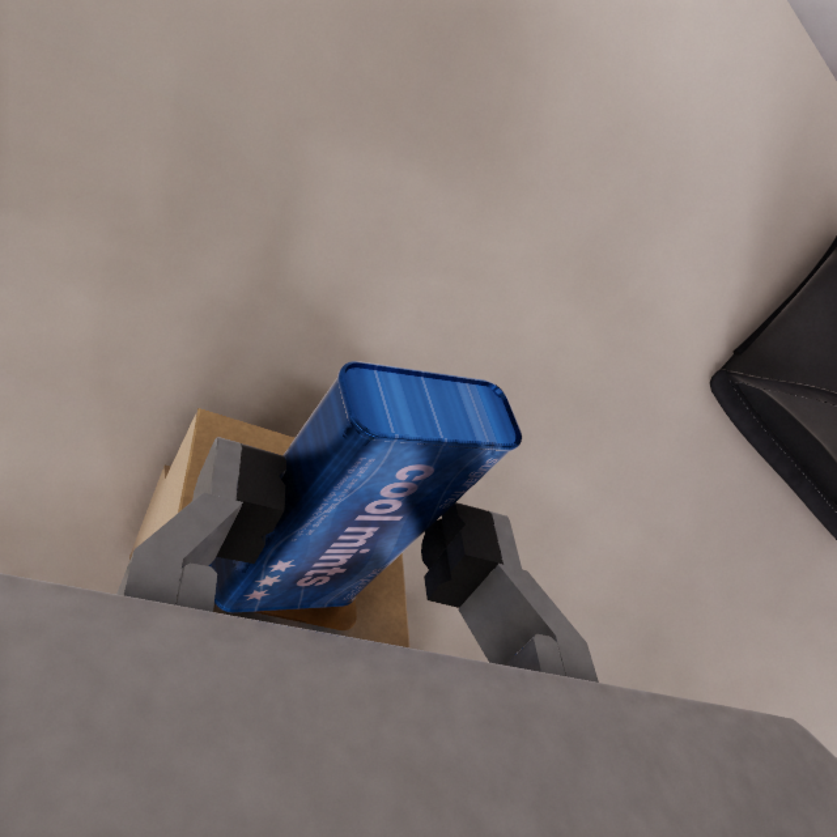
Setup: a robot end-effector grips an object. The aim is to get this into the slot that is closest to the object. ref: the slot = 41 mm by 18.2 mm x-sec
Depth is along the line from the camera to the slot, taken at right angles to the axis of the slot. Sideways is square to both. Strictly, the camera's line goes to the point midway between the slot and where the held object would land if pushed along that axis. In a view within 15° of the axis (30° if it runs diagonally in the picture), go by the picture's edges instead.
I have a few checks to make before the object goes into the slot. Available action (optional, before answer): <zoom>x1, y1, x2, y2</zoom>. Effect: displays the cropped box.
<zoom>130, 250, 570, 690</zoom>
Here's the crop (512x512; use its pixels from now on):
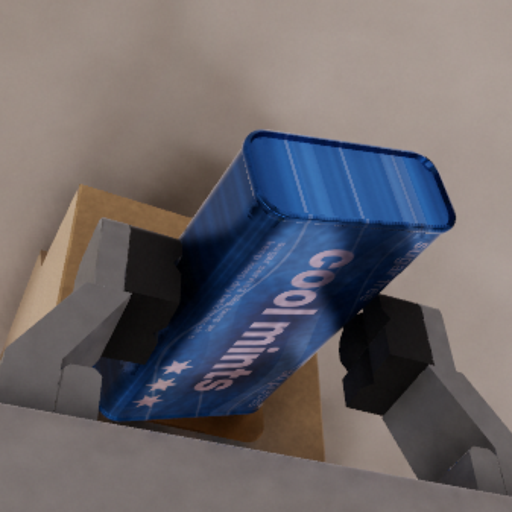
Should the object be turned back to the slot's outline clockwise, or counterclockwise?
clockwise
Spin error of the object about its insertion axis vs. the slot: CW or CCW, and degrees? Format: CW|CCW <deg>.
CCW 16
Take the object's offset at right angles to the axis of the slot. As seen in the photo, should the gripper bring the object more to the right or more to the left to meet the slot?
It should bring it more to the right.
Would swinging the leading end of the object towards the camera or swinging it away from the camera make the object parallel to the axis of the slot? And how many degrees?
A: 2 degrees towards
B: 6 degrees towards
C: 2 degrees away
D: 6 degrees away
B
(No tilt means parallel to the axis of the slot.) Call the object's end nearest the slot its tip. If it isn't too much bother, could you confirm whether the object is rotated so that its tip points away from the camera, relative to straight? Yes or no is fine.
Yes
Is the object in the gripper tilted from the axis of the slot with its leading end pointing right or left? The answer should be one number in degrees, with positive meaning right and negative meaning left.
-3
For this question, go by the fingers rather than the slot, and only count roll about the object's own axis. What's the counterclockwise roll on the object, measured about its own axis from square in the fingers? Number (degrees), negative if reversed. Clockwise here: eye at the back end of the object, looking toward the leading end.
15
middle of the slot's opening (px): [181, 393]
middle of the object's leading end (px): [179, 382]
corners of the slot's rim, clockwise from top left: [98, 339], [262, 378], [264, 446], [87, 409]
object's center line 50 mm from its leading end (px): [280, 267]
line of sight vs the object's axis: 33 degrees
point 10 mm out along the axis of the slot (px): [199, 369]
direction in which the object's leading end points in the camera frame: [-0.50, 0.57, 0.65]
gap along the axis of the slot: 2.3 mm
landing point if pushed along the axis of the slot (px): [176, 388]
